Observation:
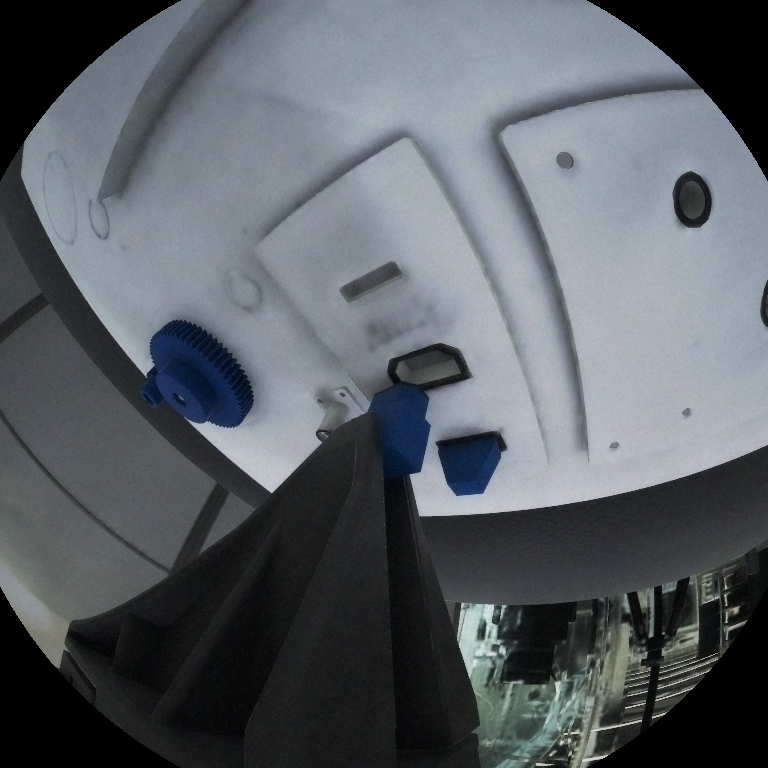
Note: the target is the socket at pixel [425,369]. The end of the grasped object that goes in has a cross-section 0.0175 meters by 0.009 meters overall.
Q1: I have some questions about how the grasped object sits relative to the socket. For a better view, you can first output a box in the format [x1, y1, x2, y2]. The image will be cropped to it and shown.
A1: [320, 270, 520, 470]
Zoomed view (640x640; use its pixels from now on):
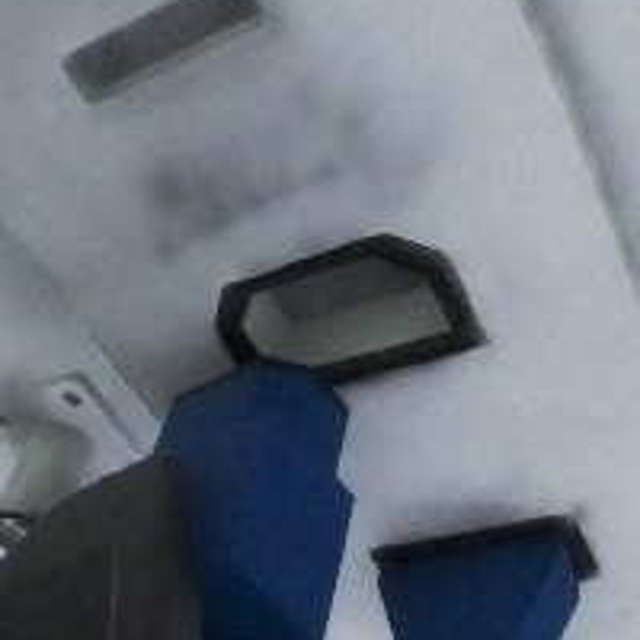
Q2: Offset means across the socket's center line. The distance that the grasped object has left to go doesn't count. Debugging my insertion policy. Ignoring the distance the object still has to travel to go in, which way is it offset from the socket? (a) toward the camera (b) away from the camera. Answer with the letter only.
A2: b
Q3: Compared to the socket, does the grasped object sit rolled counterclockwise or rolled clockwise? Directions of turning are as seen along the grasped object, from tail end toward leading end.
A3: Counterclockwise
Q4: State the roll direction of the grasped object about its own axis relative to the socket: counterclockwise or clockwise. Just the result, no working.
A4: Counterclockwise
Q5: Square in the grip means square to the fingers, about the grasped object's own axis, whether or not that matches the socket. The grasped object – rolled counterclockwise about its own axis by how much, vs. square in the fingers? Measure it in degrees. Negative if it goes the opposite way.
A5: 10
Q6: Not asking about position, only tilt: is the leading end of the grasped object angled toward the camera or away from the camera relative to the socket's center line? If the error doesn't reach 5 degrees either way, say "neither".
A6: neither
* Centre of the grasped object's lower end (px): [248, 407]
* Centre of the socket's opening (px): [336, 319]
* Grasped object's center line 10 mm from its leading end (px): [222, 487]
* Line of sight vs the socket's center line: 41 degrees
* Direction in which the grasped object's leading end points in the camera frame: [0.26, -0.67, 0.70]
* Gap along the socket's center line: 2.4 mm
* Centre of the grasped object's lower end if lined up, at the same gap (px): [332, 337]
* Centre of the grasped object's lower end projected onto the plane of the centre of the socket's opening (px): [254, 390]
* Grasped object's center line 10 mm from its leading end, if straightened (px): [222, 487]
